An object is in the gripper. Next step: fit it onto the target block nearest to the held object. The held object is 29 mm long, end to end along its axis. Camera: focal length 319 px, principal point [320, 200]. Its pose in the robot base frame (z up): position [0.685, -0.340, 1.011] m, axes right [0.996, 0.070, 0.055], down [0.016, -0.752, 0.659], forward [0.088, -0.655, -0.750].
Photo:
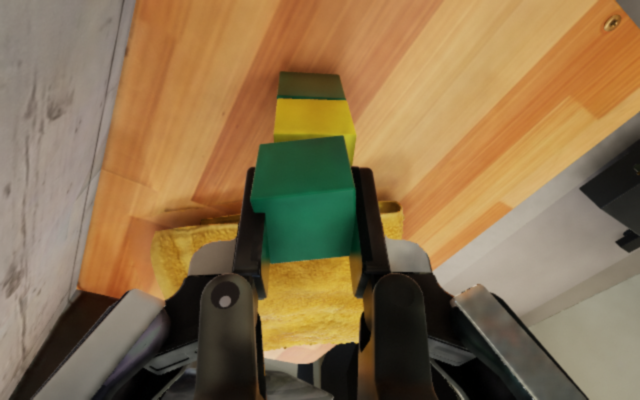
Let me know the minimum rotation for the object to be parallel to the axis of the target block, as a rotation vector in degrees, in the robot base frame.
[0, 0, 0]
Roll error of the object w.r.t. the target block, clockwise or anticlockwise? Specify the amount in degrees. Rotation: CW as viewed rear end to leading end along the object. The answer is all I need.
Anticlockwise, 8 degrees
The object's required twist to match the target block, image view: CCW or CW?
CW
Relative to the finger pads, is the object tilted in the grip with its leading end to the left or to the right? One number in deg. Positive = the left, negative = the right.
0
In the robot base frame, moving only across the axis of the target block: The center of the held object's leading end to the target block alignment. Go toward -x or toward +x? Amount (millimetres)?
+x, 3 mm
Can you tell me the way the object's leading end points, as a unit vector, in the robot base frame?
[0.00, 0.00, -1.00]
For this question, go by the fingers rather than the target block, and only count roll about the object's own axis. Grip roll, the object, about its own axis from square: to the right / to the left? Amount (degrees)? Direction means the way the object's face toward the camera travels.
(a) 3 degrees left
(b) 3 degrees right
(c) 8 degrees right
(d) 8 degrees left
d
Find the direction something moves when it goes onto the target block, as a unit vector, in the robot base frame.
[0.00, 0.00, -1.00]
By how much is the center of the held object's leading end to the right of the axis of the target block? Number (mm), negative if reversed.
-3
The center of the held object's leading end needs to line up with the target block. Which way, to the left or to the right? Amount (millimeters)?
Right, 3 mm
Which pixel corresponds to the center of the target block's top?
[313, 168]
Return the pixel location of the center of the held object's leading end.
[306, 173]
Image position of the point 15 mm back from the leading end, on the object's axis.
[307, 199]
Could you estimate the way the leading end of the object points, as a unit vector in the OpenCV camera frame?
[-0.05, -0.66, 0.75]
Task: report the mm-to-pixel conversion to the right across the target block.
2.6
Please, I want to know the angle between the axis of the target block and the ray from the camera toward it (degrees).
36 degrees
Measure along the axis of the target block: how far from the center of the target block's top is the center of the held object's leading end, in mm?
3 mm
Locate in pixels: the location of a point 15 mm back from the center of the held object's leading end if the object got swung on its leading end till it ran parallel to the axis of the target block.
[307, 199]
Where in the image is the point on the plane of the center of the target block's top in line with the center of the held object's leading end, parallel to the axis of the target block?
[306, 168]
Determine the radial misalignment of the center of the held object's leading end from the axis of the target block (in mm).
3 mm
